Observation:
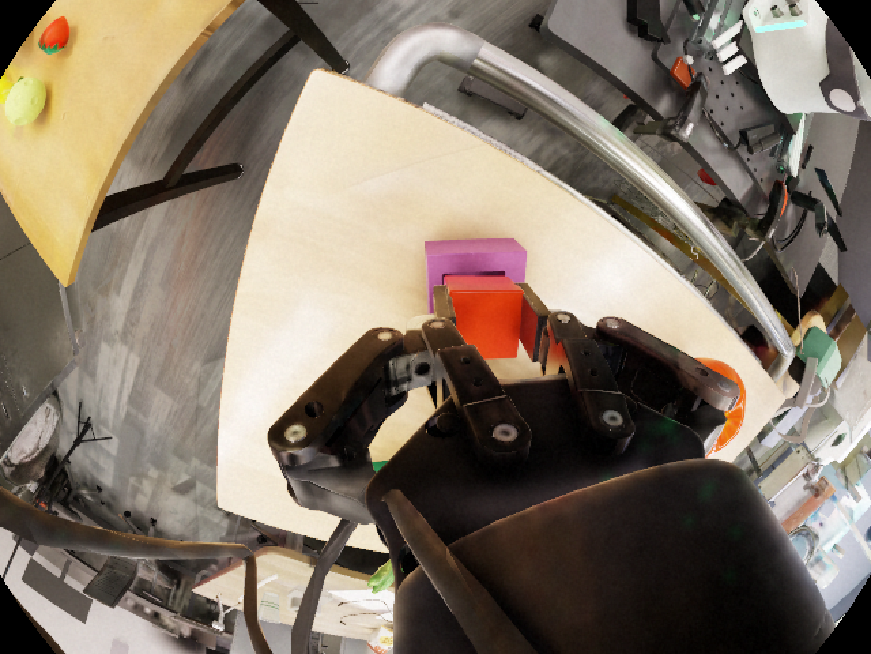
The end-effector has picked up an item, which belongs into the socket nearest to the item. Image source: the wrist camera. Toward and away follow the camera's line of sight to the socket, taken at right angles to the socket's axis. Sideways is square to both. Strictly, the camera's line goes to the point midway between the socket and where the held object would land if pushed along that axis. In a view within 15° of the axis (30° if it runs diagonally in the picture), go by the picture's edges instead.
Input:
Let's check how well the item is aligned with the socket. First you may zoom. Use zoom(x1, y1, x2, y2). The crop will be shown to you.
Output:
zoom(390, 230, 530, 370)
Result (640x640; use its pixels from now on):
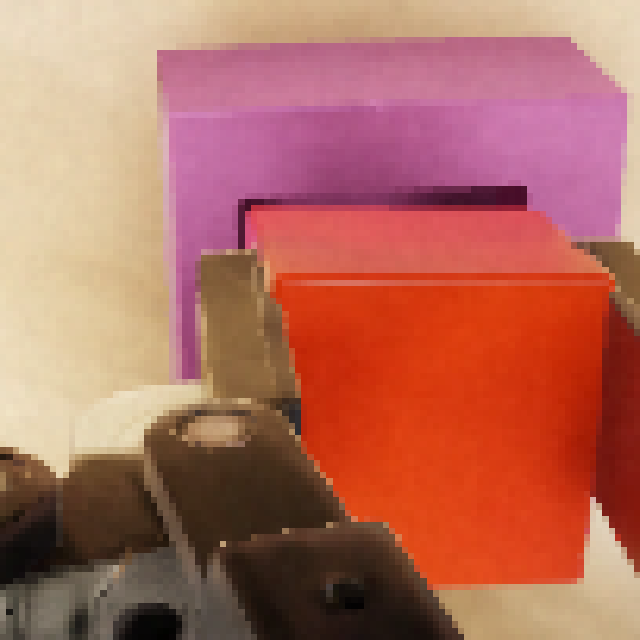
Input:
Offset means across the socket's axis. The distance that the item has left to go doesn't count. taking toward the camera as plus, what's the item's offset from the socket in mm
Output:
+2.4 mm
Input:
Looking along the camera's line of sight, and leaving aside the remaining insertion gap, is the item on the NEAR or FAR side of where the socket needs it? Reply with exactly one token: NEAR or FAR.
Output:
NEAR
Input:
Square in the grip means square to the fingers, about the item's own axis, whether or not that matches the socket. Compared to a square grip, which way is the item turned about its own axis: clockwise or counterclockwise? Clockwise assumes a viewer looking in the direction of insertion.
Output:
Clockwise
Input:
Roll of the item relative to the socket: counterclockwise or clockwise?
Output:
Clockwise
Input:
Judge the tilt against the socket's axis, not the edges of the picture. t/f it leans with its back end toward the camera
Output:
true
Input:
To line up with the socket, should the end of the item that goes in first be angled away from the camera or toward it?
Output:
toward
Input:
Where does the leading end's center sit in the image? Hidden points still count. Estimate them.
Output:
(390,350)
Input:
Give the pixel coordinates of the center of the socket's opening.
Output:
(382,323)
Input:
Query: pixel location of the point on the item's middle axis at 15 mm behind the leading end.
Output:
(415,397)
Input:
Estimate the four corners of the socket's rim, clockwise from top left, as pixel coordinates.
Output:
(236,198), (528,184), (512,437), (242,456)
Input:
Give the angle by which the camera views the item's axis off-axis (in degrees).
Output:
21.5
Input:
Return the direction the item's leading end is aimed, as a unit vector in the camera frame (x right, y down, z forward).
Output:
[-0.07, -0.38, 0.92]
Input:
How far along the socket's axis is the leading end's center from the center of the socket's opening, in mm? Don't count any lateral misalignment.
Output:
11.0 mm
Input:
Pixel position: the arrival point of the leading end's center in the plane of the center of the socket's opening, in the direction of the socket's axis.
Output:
(373,308)
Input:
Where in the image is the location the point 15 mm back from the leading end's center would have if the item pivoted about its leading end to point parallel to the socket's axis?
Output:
(416,415)
